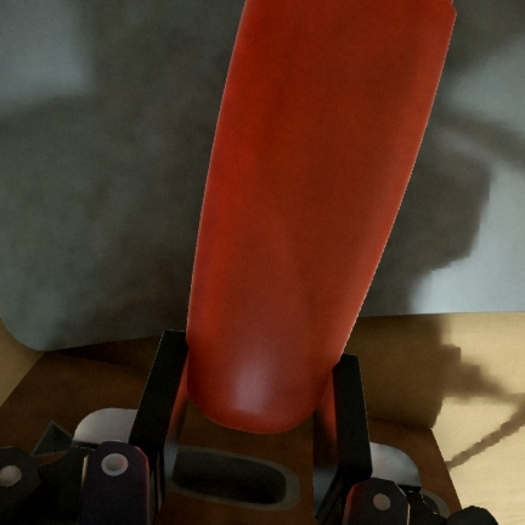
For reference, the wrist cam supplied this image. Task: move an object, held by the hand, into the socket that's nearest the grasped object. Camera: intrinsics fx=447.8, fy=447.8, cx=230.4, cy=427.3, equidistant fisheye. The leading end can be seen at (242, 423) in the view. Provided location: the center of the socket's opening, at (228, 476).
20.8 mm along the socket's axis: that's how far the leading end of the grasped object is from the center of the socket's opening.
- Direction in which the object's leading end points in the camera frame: [-0.21, 0.80, 0.56]
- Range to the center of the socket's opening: 13.4 cm
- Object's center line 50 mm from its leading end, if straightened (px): (287, 242)
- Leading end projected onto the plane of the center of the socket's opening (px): (228, 477)
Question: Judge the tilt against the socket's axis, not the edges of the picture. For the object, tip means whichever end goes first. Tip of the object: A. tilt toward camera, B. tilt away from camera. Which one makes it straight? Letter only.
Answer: B
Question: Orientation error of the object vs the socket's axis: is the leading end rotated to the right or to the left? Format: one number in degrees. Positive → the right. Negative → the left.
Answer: -0.9
